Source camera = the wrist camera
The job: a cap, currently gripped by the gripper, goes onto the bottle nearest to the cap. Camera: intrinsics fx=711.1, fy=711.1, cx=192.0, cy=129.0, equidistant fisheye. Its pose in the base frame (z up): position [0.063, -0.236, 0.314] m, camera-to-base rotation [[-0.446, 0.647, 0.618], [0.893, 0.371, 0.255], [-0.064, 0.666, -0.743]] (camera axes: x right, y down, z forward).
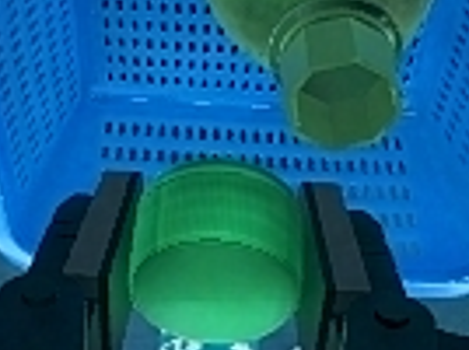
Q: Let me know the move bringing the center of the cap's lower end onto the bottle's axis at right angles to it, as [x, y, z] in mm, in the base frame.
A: [-18.3, 17.9, 0.0]
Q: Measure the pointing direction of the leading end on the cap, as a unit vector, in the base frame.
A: [0.05, 0.04, -1.00]
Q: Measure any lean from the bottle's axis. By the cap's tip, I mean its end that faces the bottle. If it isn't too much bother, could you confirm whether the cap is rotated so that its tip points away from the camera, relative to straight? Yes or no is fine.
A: Yes
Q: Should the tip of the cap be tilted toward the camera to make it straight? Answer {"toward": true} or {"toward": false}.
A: {"toward": true}
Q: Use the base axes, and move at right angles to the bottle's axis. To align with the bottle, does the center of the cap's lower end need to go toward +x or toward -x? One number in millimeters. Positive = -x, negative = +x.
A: 18.3
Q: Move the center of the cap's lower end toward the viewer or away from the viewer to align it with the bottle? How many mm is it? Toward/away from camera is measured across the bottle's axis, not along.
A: Toward, 5.4 mm
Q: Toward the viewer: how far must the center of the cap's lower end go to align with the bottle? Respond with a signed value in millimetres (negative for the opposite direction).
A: 5.4
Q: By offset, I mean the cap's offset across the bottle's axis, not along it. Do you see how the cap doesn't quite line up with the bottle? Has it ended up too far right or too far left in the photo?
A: It's ended up too far left.
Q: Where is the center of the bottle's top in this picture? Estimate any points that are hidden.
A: (344, 107)
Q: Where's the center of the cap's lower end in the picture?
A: (219, 220)
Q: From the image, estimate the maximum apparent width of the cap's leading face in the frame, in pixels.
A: 166 px
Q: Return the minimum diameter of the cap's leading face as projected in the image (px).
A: 116 px
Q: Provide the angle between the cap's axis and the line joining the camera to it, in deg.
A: 46°
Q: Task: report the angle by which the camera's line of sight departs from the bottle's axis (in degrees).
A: 40°
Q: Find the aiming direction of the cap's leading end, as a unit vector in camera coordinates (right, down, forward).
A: [0.07, -0.62, 0.78]
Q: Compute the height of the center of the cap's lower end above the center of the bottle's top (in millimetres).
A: 24.0 mm
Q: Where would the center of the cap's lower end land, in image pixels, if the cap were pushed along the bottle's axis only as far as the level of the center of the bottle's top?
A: (223, 132)
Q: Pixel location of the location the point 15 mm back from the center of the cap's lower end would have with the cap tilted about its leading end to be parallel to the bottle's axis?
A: (216, 286)
